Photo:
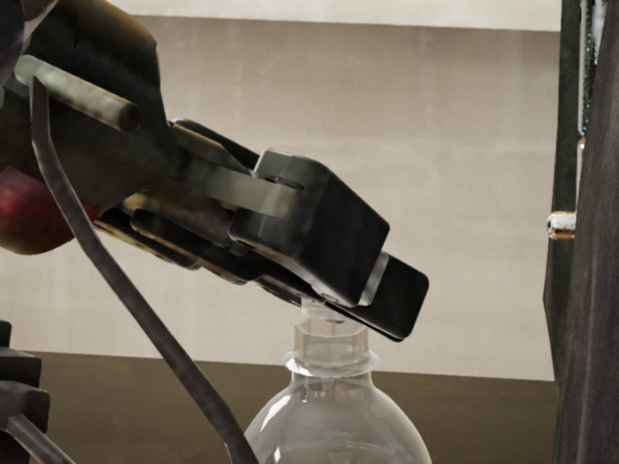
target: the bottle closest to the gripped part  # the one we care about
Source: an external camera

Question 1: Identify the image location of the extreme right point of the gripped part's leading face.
[391, 310]

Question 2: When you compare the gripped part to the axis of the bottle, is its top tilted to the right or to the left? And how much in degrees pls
Left, 0.9°

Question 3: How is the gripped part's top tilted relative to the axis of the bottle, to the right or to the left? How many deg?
Left, 0.9°

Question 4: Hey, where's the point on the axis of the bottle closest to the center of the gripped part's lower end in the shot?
[331, 310]

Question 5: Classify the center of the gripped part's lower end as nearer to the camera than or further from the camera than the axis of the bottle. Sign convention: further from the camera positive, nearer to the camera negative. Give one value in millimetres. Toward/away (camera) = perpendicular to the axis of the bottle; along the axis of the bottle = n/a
-0.1

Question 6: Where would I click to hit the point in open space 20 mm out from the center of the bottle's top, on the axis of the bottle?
[331, 265]

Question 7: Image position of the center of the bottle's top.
[331, 325]

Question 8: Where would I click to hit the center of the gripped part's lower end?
[346, 310]

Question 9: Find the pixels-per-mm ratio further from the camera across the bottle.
1.0

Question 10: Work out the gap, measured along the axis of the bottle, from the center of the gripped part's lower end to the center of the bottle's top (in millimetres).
4.9 mm

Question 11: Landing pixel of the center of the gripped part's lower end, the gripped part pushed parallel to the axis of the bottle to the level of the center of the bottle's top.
[346, 325]

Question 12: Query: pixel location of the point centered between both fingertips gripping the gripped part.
[381, 302]

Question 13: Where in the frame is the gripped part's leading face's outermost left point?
[301, 311]

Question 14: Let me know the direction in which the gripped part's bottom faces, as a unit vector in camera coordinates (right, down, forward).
[0.02, 0.98, 0.17]

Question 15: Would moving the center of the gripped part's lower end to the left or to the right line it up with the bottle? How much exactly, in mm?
Left, 4.9 mm

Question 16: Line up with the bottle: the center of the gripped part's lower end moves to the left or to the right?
Left

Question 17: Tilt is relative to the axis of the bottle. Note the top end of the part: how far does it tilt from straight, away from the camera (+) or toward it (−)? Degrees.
6.7°

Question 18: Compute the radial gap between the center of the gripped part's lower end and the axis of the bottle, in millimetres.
4.9 mm
